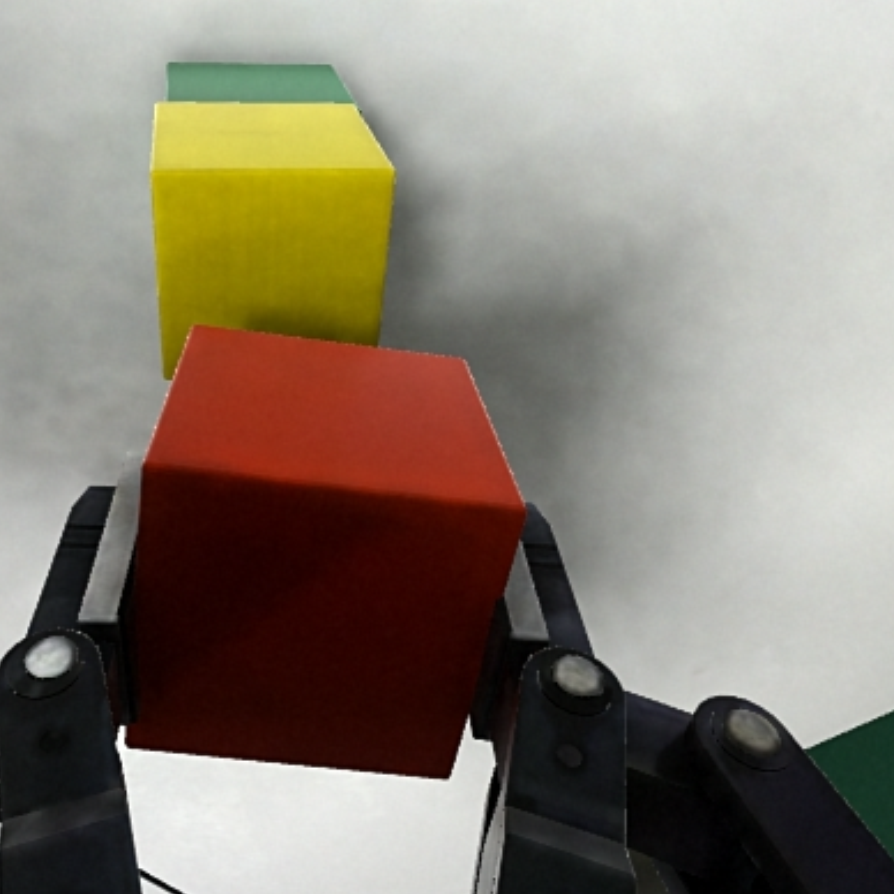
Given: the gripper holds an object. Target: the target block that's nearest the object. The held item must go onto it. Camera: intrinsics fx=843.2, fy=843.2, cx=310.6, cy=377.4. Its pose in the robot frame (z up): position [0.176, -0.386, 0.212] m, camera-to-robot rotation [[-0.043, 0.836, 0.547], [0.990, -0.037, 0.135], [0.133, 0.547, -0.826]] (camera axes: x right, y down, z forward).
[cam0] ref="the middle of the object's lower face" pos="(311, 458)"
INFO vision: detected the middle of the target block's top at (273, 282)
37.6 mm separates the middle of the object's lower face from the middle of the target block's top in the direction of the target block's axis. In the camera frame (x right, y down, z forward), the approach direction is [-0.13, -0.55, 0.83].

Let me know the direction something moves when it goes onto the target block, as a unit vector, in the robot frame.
[0.00, 0.00, -1.00]
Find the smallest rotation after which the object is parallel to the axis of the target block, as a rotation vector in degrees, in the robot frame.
[-8, 9, 0]
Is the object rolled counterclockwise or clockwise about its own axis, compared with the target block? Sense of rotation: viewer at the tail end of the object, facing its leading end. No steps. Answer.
Clockwise
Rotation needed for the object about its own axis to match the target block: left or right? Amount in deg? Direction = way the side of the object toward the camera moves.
Left, 6°
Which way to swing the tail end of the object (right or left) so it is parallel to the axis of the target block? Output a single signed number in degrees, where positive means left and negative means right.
-6
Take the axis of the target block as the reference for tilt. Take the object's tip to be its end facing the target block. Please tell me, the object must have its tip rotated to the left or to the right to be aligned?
To the left.
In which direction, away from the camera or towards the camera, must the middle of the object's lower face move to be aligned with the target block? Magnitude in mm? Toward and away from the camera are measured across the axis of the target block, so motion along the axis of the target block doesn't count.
Towards, 19 mm
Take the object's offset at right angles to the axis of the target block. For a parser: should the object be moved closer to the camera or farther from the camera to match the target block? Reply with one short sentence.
It should be moved closer to the camera.
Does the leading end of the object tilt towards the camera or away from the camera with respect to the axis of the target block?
Away
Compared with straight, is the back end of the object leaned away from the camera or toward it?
Toward the camera
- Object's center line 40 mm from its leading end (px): (311, 596)
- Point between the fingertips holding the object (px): (311, 491)
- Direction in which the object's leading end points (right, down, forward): [0.00, -0.42, 0.91]
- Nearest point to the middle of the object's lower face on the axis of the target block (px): (294, 378)
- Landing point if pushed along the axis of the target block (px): (289, 354)
